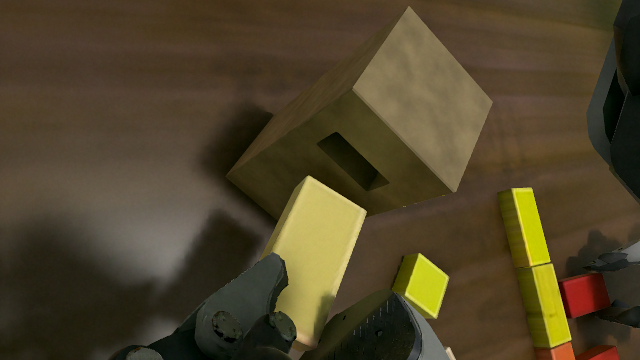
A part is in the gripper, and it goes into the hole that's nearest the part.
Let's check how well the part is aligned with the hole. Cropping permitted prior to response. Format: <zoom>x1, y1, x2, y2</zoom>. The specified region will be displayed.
<zoom>170, 80, 450, 360</zoom>
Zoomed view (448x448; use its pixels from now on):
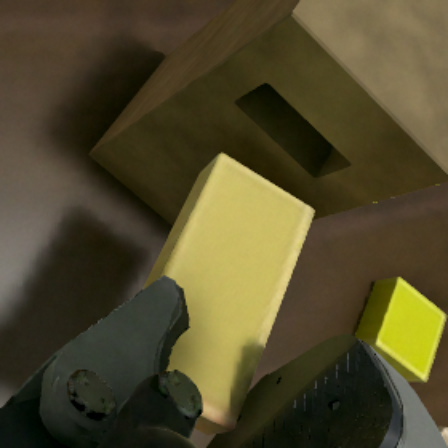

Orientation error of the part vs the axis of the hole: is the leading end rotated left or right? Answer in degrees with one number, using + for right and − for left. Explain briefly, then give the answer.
Leading end at (257, 189)
30 mm back along its center line: (215, 287)
If it were straight, that would be at (202, 281)
The difference has a component of 14.0 px right
At about 4.14 px/mm, that's 14.0 / 4.14 = 3.4 mm
Its tail end leans asin(3.4 / 30) = 7° that way, so its leading end points left
=> -7

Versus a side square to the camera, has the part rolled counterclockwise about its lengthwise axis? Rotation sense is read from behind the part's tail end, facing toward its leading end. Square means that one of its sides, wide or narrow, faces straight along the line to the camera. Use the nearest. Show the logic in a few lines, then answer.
Across its leading end, its midline runs from (210, 161) to (303, 218)
Square to the camera, that would run from (206, 167) to (309, 212)
So it's rolled about 15° clockwise
=> No

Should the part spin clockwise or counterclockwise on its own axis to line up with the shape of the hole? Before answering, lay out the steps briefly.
Across its leading end, its midline runs from (210, 161) to (303, 218)
Matched to the hole, that would run from (215, 157) to (298, 220)
So it's rolled about 10° counterclockwise
=> Clockwise

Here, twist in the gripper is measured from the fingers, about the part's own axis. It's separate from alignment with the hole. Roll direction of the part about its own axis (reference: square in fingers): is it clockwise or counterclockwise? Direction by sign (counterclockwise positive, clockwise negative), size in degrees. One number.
9

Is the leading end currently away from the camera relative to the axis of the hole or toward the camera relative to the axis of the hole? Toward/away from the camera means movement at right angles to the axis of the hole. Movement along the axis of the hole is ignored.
Away

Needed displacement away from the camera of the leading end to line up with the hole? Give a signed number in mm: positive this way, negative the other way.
-17.9
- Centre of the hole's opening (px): (292, 133)
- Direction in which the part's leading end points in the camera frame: [0.36, -0.76, 0.54]
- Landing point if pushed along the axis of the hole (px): (272, 165)
